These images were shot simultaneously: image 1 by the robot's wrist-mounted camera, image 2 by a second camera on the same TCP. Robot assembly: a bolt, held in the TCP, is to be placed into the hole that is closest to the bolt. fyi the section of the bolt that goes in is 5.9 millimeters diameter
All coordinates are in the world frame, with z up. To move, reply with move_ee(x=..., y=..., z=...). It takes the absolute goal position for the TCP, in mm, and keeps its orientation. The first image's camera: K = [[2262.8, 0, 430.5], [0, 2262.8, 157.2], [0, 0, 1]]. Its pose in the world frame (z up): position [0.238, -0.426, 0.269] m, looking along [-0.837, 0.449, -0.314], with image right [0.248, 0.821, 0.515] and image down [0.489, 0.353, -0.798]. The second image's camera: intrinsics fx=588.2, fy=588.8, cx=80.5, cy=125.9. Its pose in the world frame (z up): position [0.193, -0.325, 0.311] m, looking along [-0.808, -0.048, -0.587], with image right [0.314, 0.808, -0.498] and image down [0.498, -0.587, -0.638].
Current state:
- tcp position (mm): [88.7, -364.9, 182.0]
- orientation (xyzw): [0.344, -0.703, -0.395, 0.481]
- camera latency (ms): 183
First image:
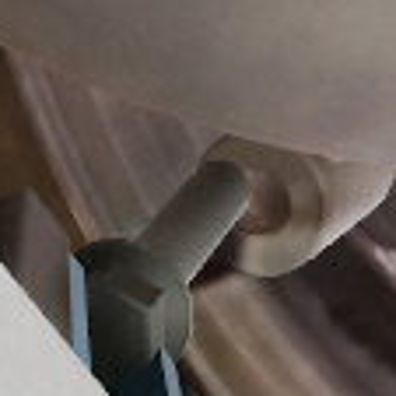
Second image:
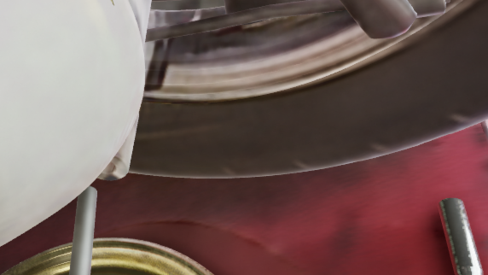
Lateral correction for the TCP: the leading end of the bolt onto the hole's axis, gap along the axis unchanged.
move_ee(x=89.8, y=-363.2, z=177.9)
